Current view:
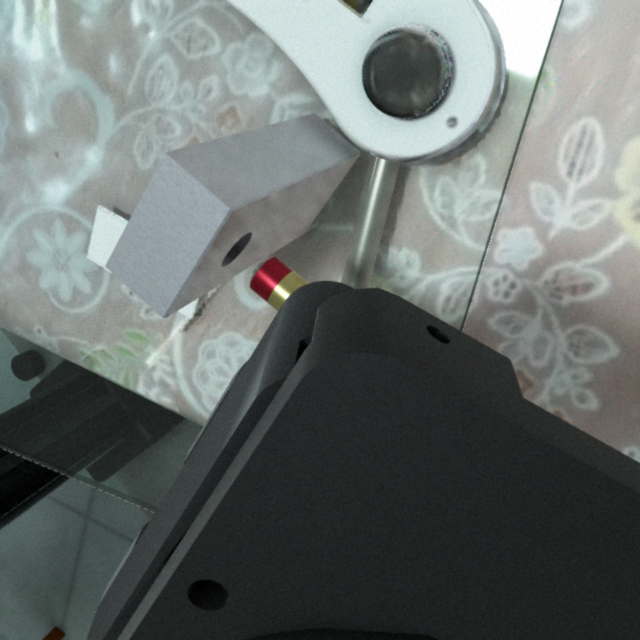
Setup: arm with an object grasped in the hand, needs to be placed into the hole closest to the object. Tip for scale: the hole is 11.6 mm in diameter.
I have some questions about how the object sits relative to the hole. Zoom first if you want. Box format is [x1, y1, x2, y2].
[180, 190, 300, 310]
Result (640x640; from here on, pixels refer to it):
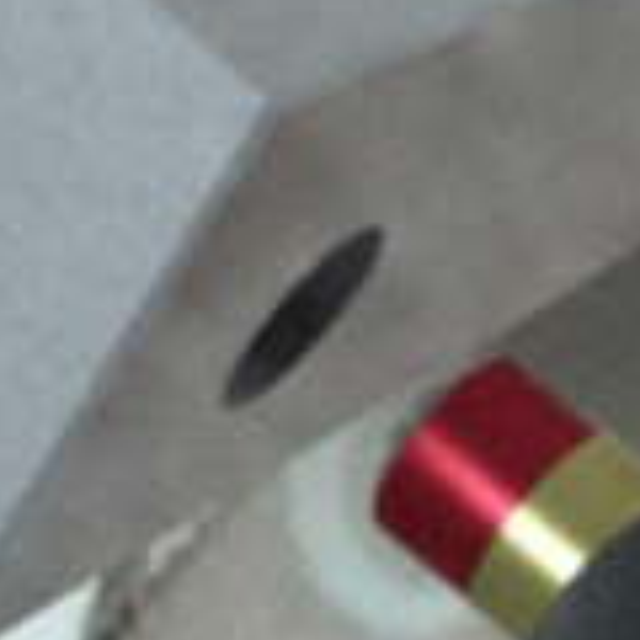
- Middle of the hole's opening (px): x=303, y=318
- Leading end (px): x=414, y=415
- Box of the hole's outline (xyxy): [221, 226, 383, 409]
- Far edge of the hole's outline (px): x=322, y=335
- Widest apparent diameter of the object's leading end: 200 px
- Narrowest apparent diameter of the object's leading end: 50 px
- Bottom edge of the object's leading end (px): x=350, y=492
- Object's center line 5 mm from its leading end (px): x=495, y=481
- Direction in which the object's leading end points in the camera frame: [-0.76, -0.63, 0.14]
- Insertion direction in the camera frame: [-0.75, -0.65, 0.07]
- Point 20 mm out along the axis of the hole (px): x=613, y=588
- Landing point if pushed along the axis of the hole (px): x=284, y=301
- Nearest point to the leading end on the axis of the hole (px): x=429, y=428

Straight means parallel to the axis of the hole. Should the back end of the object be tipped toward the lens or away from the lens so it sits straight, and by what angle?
Away from the lens, 4°

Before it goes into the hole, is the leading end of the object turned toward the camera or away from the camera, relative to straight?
away

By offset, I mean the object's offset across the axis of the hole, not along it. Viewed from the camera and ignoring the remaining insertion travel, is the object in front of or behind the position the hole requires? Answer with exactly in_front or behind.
in_front

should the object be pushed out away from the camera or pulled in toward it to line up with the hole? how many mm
pushed out away from the camera, 5 mm
